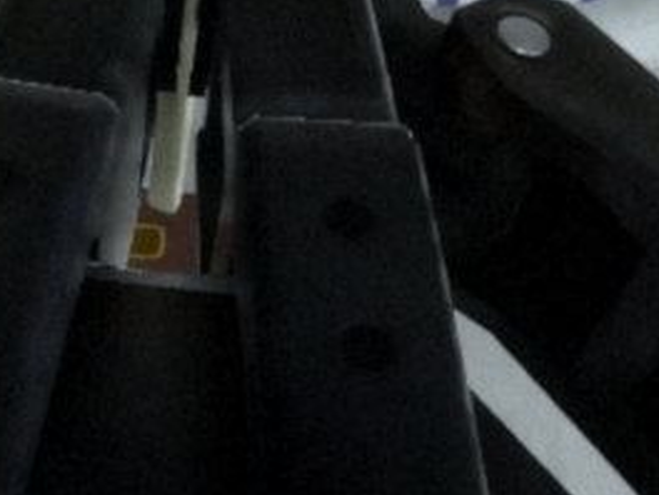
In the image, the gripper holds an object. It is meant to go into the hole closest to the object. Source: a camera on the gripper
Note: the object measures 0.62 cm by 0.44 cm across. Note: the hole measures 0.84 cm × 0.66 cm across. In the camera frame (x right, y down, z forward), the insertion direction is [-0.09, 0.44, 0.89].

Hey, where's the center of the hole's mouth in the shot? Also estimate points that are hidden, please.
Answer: (141, 240)

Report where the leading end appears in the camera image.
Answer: (163, 201)

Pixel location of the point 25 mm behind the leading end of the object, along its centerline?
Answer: (169, 147)

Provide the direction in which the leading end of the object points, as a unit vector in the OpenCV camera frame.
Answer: [-0.08, 0.45, 0.89]

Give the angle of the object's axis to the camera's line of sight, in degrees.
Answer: 23

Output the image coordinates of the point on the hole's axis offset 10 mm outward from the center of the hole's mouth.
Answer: (143, 224)

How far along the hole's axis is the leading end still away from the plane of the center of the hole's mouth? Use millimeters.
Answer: 15.7 mm

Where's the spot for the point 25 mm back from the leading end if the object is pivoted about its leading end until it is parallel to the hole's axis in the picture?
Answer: (171, 149)

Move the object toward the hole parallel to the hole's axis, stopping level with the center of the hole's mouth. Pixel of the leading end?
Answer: (159, 229)

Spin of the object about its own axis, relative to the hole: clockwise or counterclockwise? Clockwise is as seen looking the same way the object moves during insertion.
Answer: Clockwise

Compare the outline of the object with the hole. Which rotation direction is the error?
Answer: Clockwise

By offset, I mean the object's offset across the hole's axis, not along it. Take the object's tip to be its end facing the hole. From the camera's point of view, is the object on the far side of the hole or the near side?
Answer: The far side

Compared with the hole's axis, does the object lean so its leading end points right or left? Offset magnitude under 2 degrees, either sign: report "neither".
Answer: neither
